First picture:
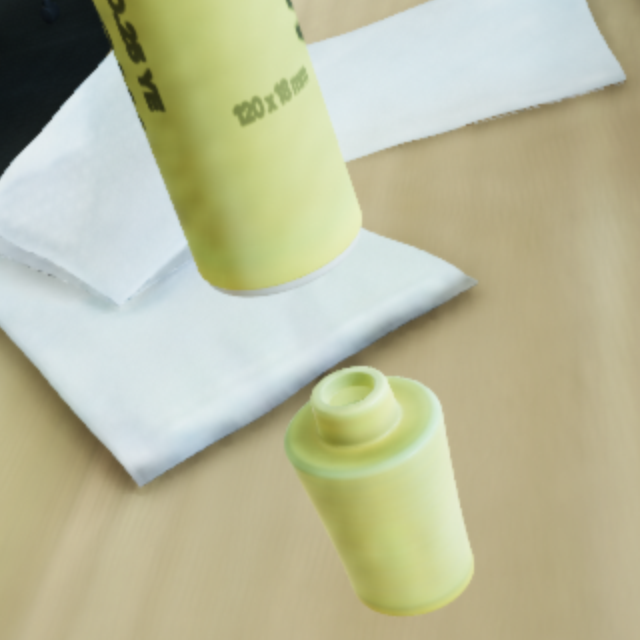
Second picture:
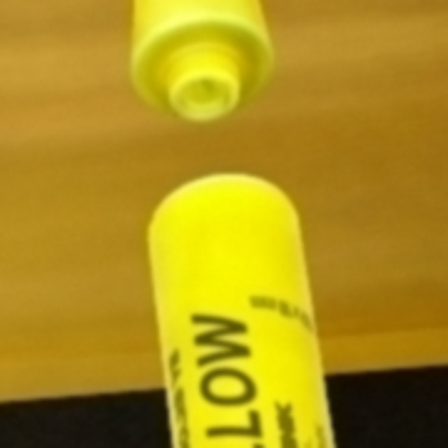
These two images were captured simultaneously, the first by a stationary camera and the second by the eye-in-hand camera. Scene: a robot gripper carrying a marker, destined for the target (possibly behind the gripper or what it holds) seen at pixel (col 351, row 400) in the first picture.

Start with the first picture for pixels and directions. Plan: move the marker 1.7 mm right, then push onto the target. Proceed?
Yes. It's already straight, so go ahead.
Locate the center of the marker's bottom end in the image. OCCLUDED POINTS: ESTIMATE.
(282, 251)
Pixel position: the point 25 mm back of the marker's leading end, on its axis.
(206, 43)
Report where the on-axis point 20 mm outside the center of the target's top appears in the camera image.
(301, 257)
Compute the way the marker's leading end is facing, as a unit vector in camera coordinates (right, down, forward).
[0.39, 0.78, 0.49]
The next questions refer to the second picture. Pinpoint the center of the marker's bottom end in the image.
(221, 222)
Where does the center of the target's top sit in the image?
(204, 88)
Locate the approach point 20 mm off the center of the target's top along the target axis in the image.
(215, 204)
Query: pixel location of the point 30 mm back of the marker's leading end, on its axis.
(250, 421)
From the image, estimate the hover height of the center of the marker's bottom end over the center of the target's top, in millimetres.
21.5 mm
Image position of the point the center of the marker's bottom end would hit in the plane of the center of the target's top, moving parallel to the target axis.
(208, 97)
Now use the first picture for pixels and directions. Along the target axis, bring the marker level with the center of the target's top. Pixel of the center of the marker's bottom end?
(337, 405)
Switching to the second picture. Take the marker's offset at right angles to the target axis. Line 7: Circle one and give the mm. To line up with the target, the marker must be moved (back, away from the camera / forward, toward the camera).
Forward, toward the camera, 1.6 mm
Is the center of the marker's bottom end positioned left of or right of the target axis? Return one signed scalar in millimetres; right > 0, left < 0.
0.5
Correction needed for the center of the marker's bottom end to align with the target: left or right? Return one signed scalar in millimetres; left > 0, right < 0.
0.5
